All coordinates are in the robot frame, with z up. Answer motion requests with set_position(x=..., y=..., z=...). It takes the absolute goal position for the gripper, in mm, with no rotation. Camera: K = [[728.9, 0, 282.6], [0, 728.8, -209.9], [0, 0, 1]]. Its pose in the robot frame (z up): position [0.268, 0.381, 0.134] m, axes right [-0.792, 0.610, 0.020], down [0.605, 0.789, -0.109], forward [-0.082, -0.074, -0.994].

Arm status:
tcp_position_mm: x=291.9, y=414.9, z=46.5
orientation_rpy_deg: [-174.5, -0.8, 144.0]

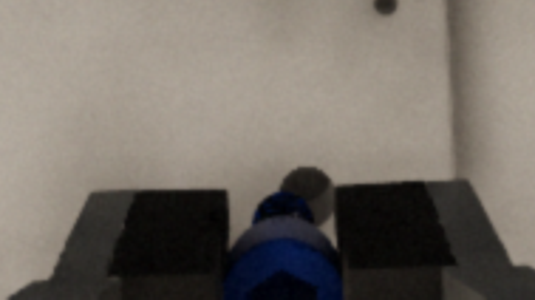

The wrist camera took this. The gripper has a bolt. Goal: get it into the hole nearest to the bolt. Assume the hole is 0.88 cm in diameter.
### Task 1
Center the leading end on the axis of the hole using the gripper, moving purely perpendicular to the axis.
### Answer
set_position(x=291.1, y=420.7, z=46.5)
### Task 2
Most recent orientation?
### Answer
[-174.5, -0.8, 144.0]
